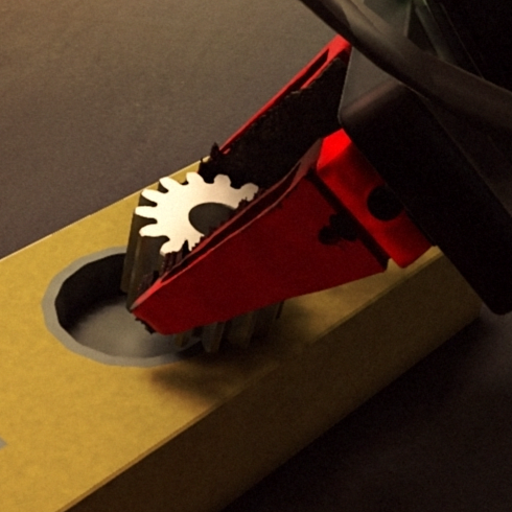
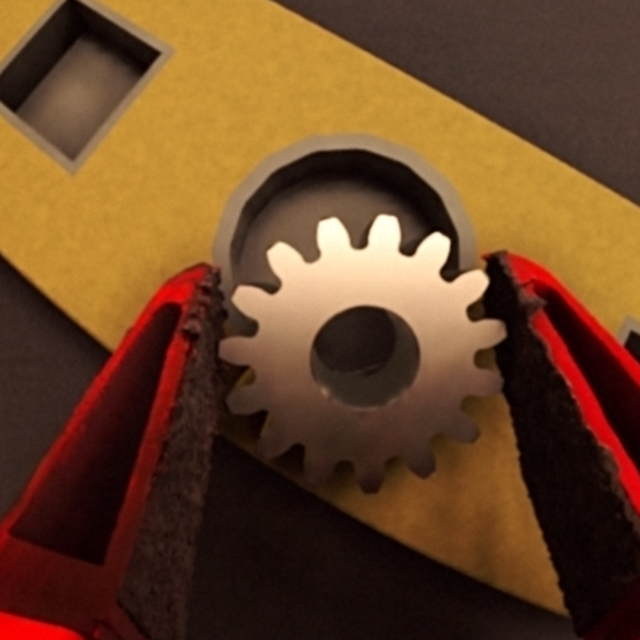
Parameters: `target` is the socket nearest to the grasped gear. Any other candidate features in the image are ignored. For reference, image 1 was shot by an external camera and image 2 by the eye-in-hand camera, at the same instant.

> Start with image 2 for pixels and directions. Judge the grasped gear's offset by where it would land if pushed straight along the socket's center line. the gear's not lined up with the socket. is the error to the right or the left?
to the right
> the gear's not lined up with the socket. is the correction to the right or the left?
to the left
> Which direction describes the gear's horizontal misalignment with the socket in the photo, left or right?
Right
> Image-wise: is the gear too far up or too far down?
Too far down
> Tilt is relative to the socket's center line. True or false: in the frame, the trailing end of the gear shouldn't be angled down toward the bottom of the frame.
True
